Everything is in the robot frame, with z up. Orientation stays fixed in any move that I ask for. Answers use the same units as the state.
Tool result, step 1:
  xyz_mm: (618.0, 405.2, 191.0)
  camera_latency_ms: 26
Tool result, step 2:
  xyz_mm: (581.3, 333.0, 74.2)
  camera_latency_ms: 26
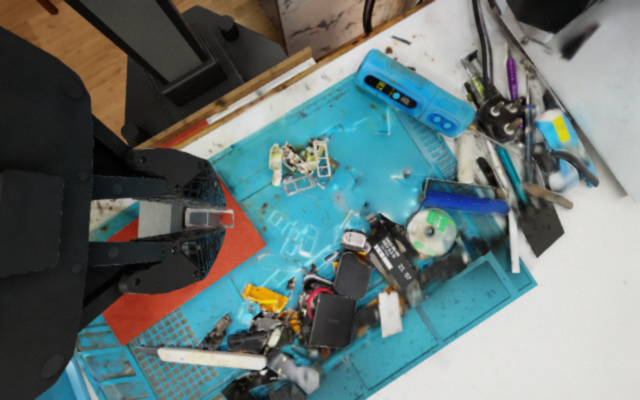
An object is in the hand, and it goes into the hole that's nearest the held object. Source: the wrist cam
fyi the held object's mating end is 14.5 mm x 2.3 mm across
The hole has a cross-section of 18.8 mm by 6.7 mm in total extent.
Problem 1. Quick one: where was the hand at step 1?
(618.0, 405.2, 191.0)
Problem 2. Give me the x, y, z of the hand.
(581.3, 333.0, 74.2)
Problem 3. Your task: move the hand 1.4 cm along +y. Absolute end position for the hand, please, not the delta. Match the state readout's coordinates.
(581.3, 347.0, 74.2)
